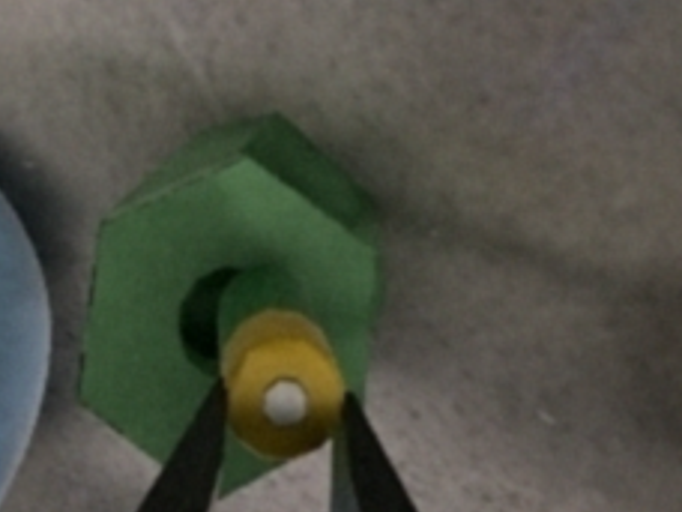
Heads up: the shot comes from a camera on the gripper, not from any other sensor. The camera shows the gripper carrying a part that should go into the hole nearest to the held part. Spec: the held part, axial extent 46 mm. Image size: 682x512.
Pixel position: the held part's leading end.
(264, 311)
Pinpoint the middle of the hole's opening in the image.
(231, 323)
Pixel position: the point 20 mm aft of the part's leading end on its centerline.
(272, 344)
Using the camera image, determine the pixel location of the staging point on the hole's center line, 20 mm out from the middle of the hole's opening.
(241, 344)
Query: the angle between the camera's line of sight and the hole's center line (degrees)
11
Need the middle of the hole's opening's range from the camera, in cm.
19.6 cm
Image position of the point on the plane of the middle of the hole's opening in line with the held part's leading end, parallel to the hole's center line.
(260, 306)
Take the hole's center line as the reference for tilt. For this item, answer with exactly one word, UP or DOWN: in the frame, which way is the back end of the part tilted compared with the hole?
DOWN
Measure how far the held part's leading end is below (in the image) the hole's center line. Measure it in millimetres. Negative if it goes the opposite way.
-2.7
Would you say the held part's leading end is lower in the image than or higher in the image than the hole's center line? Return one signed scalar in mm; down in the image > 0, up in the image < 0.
-2.7
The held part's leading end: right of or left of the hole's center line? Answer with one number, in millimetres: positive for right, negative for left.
5.5
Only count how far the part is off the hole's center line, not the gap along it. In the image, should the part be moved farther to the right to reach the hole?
No
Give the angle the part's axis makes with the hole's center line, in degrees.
7
